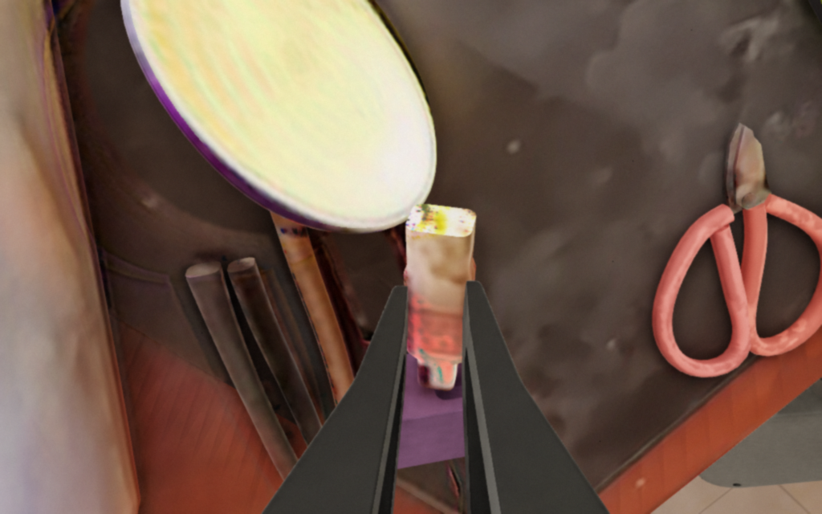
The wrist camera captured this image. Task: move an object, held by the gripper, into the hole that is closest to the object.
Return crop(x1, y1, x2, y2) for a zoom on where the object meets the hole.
crop(320, 220, 580, 480)
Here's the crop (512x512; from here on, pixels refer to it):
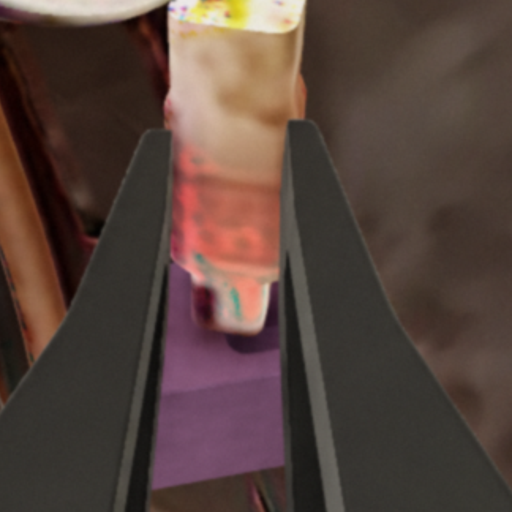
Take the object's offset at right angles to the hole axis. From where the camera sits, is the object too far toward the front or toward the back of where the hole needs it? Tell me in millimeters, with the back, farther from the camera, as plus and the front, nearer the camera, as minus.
-4.4 mm
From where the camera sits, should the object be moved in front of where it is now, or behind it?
behind
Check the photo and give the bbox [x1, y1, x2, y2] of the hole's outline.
[212, 270, 345, 357]
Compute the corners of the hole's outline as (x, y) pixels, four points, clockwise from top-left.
(212, 288), (321, 270), (345, 337), (230, 357)
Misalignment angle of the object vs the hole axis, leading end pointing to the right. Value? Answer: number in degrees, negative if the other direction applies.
0
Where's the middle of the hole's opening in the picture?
(277, 312)
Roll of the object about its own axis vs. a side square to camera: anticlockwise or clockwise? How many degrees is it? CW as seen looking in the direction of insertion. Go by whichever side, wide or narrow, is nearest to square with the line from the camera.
Clockwise, 11°
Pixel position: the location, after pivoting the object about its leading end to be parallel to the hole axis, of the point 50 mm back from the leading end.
(231, 53)
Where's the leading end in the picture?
(231, 305)
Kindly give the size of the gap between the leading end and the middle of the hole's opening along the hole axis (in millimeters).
7.2 mm
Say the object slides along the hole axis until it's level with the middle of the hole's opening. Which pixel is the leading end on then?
(231, 333)
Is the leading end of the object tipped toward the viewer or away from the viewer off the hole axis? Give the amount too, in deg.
0°
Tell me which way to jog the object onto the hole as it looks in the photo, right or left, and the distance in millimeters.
Right, 7.2 millimeters
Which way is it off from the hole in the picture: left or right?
Left
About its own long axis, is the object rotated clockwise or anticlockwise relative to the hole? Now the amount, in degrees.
Clockwise, 24°
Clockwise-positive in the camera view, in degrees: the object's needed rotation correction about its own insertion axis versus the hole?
-24°
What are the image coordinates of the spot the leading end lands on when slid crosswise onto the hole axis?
(278, 283)
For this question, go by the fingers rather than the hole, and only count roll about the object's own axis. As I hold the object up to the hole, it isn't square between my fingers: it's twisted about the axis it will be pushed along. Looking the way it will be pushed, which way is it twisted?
Clockwise
